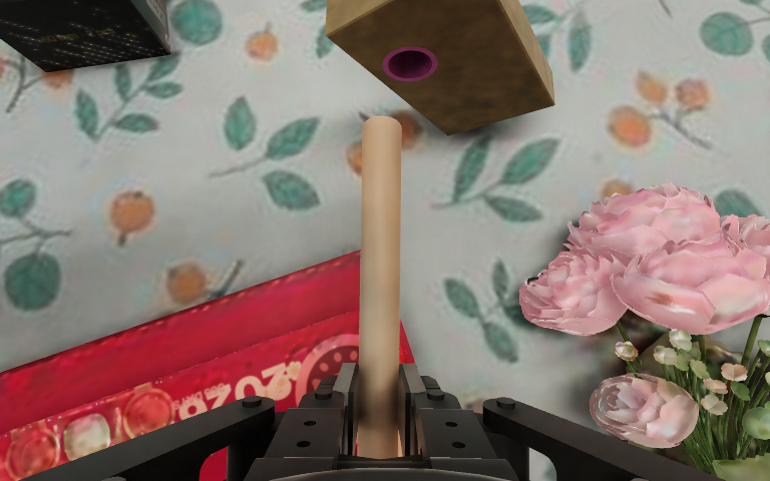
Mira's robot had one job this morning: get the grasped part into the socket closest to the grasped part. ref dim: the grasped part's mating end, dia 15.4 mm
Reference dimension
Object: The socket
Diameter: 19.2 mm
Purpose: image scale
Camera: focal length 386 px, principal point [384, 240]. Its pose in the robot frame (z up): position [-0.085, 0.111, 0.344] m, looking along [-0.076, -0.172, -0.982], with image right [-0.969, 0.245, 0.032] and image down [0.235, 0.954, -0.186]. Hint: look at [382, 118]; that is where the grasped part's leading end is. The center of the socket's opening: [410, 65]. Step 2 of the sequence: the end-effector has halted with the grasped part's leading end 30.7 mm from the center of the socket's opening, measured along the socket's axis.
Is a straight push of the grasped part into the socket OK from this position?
Not yet. Tilt the grasped part's tail end 7° towards the camera, pivoting on its leading end. Move the grasped part 11.6 mm right and 10.7 mm away from the camera. Then slide it straight in.

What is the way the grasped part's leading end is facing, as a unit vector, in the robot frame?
[-0.25, -0.96, 0.13]

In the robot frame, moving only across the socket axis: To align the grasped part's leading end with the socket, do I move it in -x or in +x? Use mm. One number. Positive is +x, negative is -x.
-11.9

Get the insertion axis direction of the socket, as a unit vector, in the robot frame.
[-0.25, -0.97, 0.00]

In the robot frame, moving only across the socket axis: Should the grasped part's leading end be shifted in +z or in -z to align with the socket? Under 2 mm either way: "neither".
-z

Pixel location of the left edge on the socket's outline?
[387, 65]

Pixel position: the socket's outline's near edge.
[410, 50]

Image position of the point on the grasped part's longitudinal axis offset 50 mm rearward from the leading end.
[380, 244]

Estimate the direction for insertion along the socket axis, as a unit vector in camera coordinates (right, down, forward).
[0.00, -0.98, 0.19]

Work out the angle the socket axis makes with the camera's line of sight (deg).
55°

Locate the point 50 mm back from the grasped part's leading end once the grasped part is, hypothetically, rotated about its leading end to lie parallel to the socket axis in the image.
[381, 242]

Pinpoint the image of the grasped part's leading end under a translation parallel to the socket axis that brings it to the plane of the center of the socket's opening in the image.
[382, 49]
